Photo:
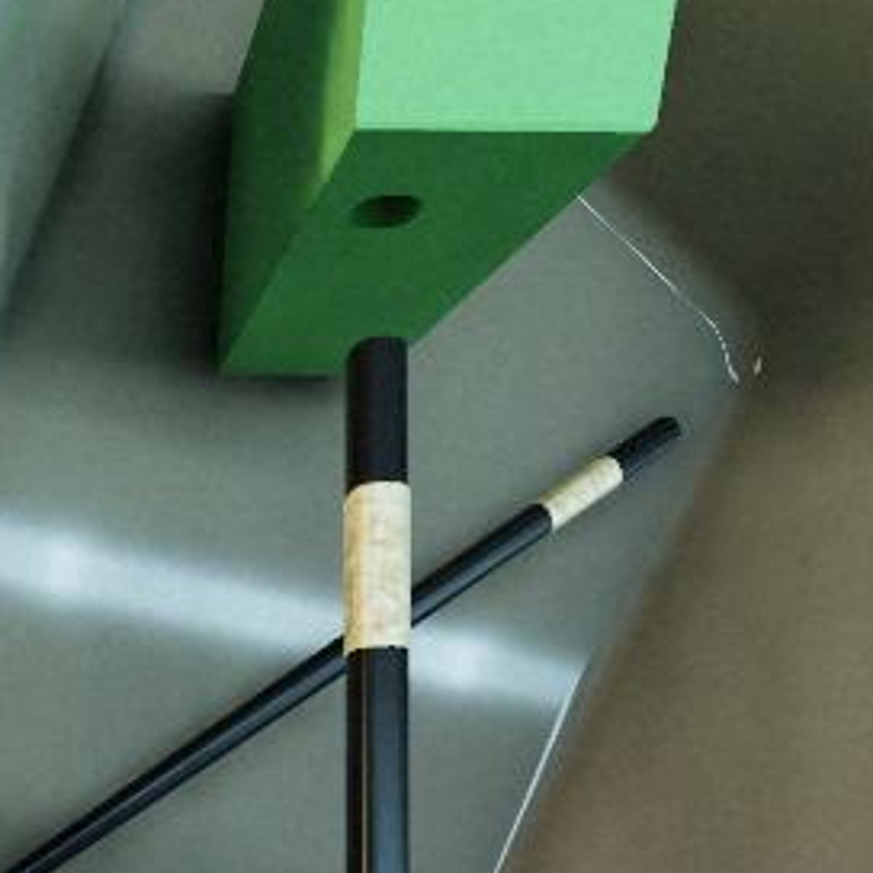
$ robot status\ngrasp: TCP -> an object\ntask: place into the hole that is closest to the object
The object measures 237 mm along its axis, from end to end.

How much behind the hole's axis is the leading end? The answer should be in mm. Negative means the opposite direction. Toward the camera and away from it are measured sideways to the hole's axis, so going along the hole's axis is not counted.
-4.9
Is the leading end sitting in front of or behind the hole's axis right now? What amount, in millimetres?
4.9 mm in front
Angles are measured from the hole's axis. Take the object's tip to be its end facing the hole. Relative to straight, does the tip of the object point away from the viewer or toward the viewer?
away
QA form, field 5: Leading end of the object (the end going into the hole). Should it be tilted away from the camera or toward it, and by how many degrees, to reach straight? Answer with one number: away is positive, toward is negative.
-13°
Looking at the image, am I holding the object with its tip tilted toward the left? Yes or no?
Yes
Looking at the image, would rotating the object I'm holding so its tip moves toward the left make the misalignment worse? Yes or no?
Yes
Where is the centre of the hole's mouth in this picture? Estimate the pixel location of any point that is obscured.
(384, 212)
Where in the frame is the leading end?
(375, 348)
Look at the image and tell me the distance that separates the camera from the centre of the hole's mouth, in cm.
15.6 cm
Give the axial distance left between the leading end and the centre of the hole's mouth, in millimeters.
17.4
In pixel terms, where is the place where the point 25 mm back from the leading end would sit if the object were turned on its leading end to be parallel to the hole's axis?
(355, 554)
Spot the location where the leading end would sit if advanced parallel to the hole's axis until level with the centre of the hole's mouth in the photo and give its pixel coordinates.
(391, 193)
